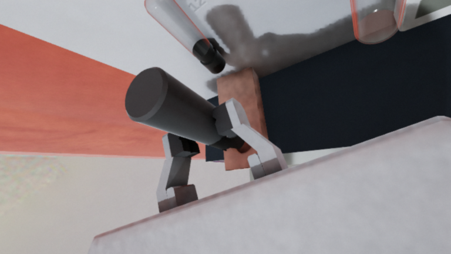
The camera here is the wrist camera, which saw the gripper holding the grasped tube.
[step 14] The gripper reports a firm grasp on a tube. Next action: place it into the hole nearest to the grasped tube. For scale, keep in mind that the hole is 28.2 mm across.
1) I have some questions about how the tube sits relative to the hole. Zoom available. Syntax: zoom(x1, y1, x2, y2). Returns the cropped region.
zoom(140, 40, 290, 190)
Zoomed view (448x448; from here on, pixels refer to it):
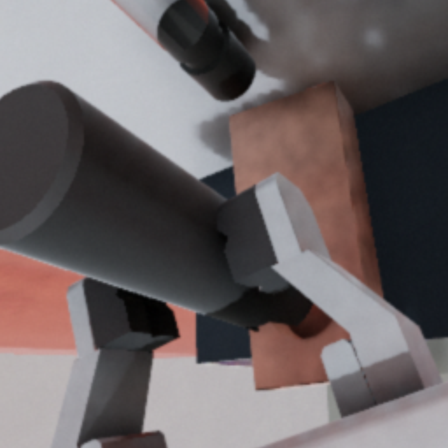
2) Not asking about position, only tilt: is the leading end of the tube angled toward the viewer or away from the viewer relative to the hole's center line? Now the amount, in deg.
3° toward
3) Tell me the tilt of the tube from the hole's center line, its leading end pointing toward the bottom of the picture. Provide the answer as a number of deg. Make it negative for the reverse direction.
3
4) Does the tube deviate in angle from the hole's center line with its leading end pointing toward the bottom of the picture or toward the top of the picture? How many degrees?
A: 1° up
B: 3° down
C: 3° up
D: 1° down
B
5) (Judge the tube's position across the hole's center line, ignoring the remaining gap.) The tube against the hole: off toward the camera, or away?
toward the camera
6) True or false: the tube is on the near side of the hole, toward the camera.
True
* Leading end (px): (273, 288)
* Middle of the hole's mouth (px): (300, 299)
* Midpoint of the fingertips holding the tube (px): (181, 232)
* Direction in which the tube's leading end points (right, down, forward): [0.46, 0.26, 0.85]
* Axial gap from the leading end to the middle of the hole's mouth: 4.2 cm
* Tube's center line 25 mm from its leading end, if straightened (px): (232, 274)
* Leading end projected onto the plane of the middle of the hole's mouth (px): (321, 306)
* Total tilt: 5°
